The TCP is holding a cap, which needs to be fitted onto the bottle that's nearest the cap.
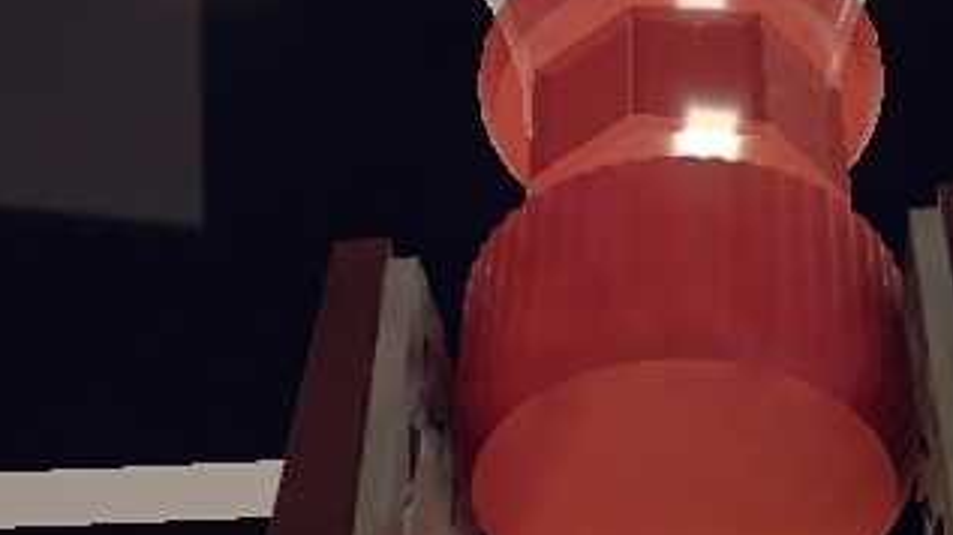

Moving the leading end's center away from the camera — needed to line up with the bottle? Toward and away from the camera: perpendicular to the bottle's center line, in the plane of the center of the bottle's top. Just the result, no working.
Yes

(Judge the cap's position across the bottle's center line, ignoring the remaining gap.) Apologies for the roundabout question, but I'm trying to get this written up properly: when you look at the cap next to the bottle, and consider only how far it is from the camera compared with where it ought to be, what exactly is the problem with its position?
It's too close to the camera

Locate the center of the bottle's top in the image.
[683, 237]

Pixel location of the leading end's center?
[683, 314]

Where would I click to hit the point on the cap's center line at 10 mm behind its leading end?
[683, 426]

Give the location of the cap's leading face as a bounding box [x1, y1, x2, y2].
[466, 154, 905, 452]

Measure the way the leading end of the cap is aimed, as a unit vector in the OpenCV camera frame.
[0.04, -0.70, 0.71]

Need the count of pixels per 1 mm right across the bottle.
13.6

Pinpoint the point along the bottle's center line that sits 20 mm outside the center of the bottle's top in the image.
[689, 448]

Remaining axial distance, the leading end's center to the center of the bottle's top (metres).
0.0098 m

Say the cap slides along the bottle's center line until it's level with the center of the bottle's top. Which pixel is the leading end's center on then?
[681, 216]

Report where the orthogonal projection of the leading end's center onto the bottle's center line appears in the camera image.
[686, 335]

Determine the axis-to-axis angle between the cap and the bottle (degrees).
1.2
